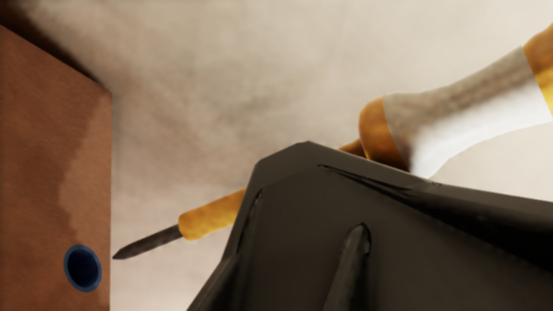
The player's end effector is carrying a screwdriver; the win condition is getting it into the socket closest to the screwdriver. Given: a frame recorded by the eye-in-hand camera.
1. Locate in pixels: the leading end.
[113, 258]
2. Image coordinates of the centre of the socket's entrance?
[83, 268]
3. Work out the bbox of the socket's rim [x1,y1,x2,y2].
[67, 248, 98, 287]
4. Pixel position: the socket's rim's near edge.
[69, 273]
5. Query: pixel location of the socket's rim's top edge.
[75, 249]
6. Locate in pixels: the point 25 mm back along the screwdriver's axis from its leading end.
[203, 220]
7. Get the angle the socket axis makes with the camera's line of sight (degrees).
46°
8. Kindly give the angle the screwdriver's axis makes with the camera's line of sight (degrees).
49°
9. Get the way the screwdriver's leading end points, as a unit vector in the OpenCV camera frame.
[-0.83, 0.37, 0.41]
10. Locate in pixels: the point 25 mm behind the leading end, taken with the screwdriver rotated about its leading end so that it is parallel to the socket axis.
[203, 220]
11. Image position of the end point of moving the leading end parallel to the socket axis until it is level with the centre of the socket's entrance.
[82, 270]
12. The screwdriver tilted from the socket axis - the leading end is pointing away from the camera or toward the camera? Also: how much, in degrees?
0°
